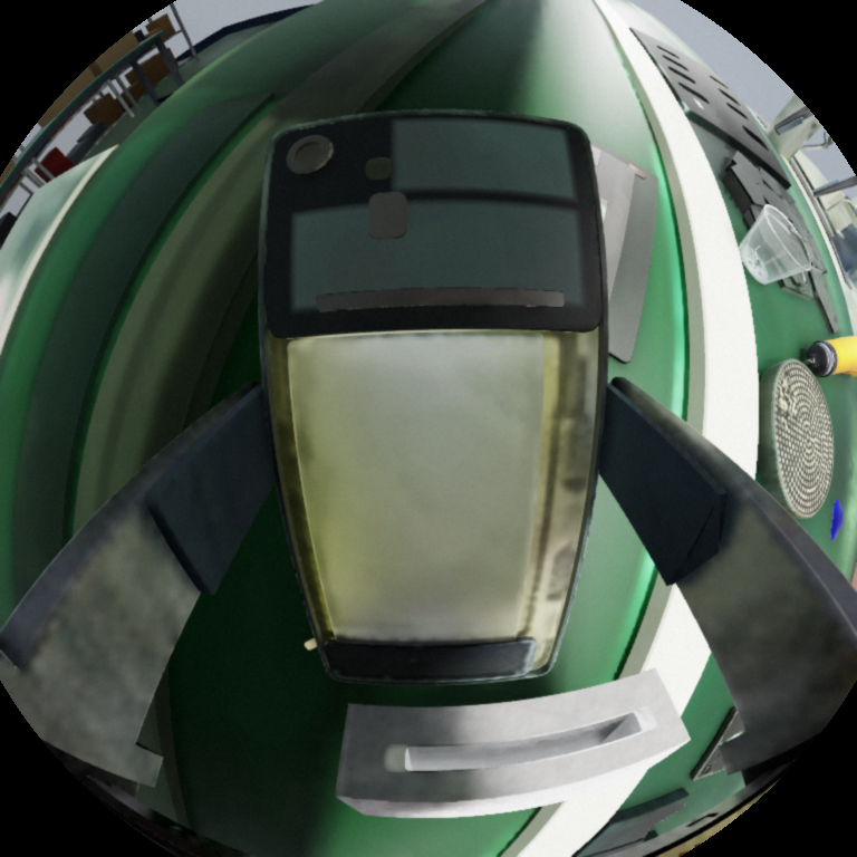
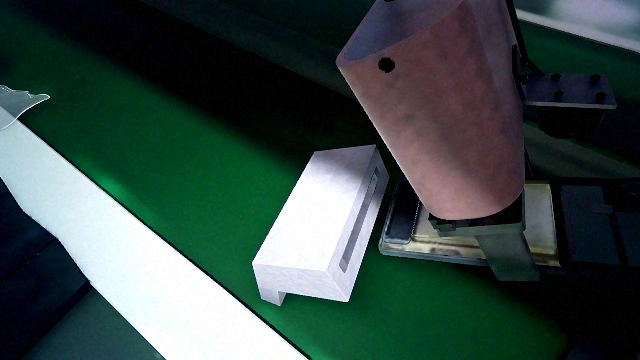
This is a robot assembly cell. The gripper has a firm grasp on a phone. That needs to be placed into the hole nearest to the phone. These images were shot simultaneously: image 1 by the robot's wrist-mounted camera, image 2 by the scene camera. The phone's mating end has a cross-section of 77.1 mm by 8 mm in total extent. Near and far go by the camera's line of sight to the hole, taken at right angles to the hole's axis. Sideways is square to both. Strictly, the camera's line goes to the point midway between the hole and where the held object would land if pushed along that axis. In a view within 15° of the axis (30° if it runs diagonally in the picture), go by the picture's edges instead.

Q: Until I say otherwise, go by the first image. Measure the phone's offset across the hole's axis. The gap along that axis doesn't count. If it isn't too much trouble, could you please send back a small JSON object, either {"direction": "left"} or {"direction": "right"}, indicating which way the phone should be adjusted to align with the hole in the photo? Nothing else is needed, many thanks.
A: {"direction": "right"}
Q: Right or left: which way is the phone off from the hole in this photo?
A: It's off to the left.
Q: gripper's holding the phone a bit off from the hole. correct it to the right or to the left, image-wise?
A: to the right
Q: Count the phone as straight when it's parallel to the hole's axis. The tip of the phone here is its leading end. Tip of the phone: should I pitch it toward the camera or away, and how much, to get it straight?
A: Away, 5°
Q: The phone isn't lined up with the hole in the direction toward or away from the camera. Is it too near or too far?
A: Too far
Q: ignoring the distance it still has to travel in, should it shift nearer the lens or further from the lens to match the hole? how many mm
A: nearer the lens, 18.2 mm
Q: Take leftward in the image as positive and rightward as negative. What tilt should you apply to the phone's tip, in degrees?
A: 3°
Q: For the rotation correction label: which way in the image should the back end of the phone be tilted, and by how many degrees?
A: Right, 3°
